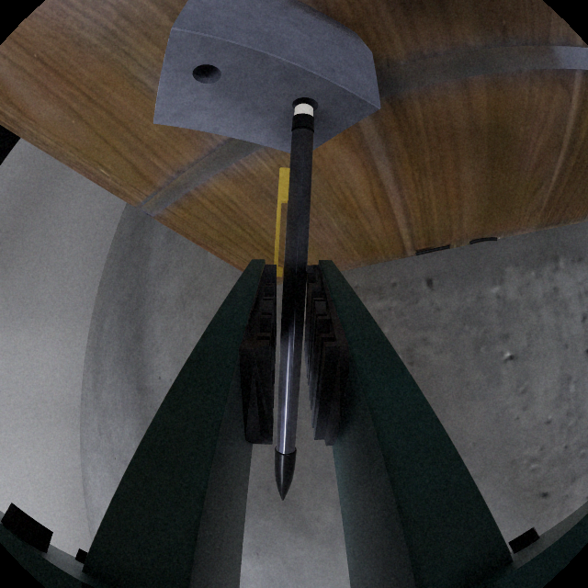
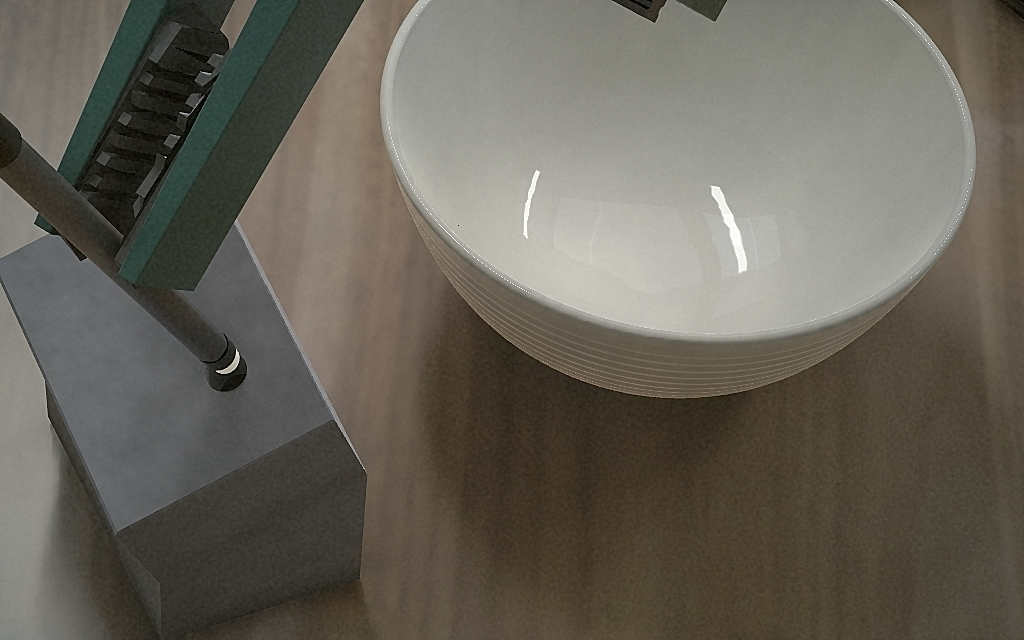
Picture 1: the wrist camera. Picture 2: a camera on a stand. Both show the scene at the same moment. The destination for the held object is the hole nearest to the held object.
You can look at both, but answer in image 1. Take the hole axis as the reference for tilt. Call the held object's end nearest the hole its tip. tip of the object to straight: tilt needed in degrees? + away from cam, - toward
+5.8°
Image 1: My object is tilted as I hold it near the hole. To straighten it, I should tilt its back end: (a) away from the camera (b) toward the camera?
b
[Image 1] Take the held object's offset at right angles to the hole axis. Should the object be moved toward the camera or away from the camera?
away from the camera
